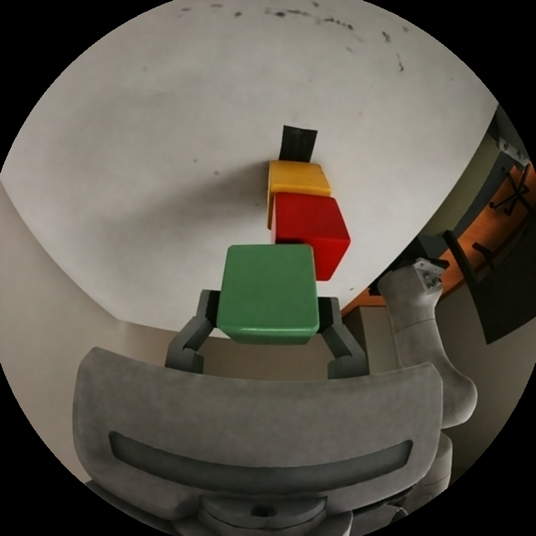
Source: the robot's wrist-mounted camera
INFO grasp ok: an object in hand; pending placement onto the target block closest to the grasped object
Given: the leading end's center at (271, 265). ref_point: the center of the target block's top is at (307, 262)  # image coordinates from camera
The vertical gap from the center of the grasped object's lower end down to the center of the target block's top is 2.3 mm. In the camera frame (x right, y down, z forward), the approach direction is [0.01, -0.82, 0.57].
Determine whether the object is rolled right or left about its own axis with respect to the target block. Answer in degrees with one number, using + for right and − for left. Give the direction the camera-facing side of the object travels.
-6
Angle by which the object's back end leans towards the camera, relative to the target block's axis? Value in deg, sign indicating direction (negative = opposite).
-4
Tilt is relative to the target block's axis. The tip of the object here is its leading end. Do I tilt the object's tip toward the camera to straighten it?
No.
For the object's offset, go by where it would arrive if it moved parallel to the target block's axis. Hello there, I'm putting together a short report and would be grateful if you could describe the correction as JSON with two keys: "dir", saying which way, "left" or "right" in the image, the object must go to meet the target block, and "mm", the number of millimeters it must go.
{"dir": "right", "mm": 23.8}
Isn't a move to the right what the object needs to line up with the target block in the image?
Yes
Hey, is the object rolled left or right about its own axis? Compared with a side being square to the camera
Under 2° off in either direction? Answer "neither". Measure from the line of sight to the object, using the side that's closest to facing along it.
Left
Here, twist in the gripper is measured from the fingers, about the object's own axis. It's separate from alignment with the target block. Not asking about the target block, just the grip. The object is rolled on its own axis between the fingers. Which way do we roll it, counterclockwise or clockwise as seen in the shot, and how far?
Clockwise, 7°
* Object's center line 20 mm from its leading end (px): (270, 294)
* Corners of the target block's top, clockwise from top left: (275, 235), (352, 241), (329, 282), (270, 280)
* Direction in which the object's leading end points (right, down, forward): [0.03, -0.86, 0.51]
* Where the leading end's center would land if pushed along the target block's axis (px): (271, 262)
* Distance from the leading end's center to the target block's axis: 24.0 mm
